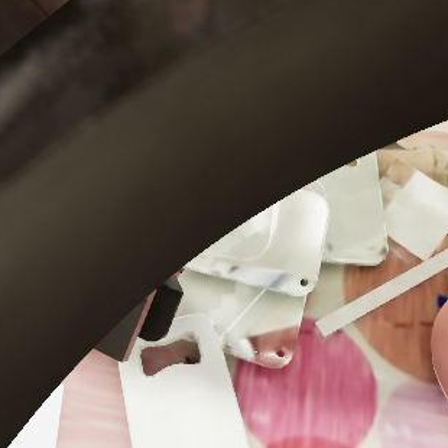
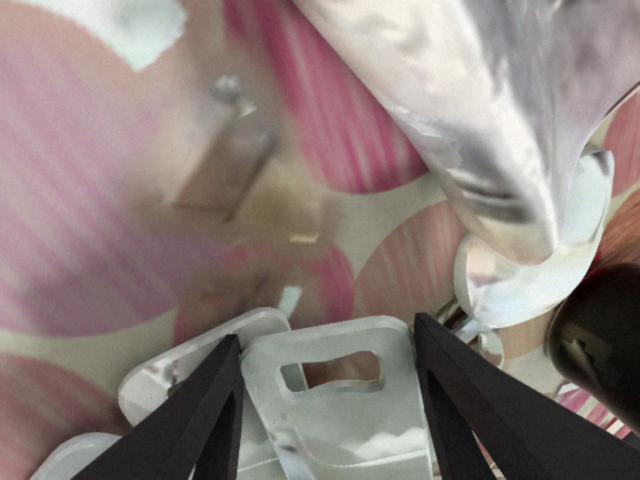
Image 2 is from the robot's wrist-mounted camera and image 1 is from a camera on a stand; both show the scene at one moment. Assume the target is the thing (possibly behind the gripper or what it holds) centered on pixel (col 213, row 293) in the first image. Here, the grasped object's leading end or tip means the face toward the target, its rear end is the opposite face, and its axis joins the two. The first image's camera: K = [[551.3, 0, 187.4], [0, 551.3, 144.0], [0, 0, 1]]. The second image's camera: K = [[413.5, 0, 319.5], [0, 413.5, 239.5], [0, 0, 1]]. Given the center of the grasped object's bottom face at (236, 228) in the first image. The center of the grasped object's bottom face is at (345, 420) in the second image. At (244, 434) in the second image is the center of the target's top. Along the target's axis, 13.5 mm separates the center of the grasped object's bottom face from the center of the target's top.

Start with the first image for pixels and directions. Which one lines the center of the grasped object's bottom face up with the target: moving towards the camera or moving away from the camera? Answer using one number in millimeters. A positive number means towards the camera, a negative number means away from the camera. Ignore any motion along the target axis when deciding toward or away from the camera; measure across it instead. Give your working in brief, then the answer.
The first image: leading end at (236, 228), target at (213, 293)
The second image: leading end at (345, 420), target at (244, 434)
Let g be the gap along the axis, d the offset away from the first image's camera, and s the offset to the right in the first image
s ≈ 10.1 mm
In the first image it looks 30.6 mm out along the axis: 0.42 g + 0.91 d - 0.04 s = 30.6
In the second image it looks 11.9 mm out along the axis: 0.8 g - 0.17 d + 0.57 s = 11.9
Solving: g = 13.6 mm, d = 27.8 mm
So: 27.8
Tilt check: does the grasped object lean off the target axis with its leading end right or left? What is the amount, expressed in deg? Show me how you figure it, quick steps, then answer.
Leading end at (236, 228)
10 mm back along its center line: (233, 226)
If it were straight, that would be at (237, 217)
The difference has a component of 3.6 px left
At about 2.12 px/mm, that's 3.6 / 2.12 = 1.7 mm
Its rear end leans asin(1.7 / 10) = 10° that way, so its leading end points right
So: right, 10 degrees
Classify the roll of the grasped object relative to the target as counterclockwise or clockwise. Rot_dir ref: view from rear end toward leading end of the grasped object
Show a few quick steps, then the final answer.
Across its leading end, its midline runs from (225, 278) to (247, 179)
Matched to the target, that would run from (223, 278) to (248, 180)
So it's rolled about 2° counterclockwise
So: counterclockwise
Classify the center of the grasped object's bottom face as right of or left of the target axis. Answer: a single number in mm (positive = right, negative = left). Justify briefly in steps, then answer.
Leading end at (236, 228), target at (213, 293)
Gap along the axis ≈ 13.5 mm
Pushed straight on, it lands at (235, 242)
Its miss has a component of 20.6 px right
Scale that way ≈ 2.04 px/mm
Offset = 20.6 / 2.04 = 10.1 mm
So: 10.1
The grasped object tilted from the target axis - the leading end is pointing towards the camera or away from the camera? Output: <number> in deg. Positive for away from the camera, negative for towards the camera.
26
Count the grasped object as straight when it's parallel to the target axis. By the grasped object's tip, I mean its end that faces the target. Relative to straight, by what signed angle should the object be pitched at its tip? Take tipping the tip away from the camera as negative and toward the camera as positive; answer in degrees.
+26°
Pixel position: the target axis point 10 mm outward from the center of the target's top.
(213, 283)
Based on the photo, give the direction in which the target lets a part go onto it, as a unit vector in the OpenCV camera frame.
[0.04, 0.64, 0.77]
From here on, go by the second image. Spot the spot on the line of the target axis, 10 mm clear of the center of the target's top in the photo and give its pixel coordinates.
(255, 459)
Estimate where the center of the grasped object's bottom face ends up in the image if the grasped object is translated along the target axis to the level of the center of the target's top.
(325, 390)
